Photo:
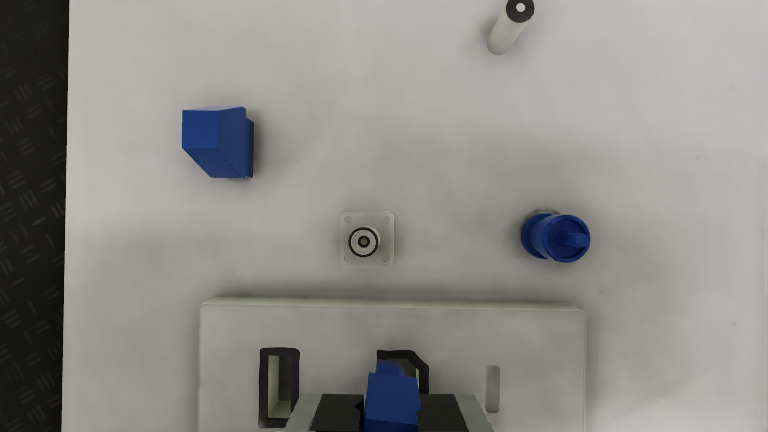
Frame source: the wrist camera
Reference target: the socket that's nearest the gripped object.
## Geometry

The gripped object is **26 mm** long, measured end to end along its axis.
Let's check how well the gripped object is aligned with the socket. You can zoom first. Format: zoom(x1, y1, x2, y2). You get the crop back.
zoom(320, 252, 500, 432)
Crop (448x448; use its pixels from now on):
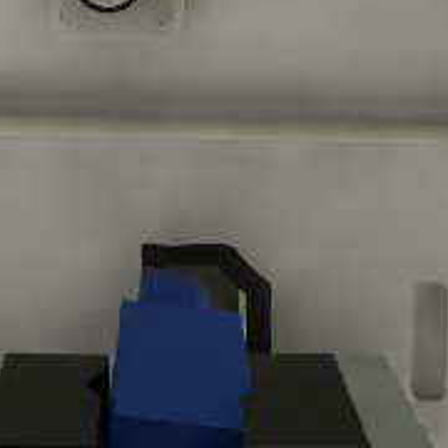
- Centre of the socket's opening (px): [204, 341]
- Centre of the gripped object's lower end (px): [167, 338]
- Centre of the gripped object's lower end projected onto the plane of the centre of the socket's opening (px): [168, 309]
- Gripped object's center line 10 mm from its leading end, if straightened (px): [166, 388]
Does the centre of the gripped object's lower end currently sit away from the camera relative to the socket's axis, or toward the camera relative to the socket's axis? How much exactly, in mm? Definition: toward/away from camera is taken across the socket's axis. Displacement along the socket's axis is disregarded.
4 mm toward
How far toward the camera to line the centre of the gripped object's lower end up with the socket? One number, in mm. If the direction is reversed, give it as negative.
-4
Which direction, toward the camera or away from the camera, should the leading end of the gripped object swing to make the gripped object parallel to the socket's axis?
Away
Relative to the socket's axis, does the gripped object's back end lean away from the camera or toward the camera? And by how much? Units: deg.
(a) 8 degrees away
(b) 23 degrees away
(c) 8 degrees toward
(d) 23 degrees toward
a
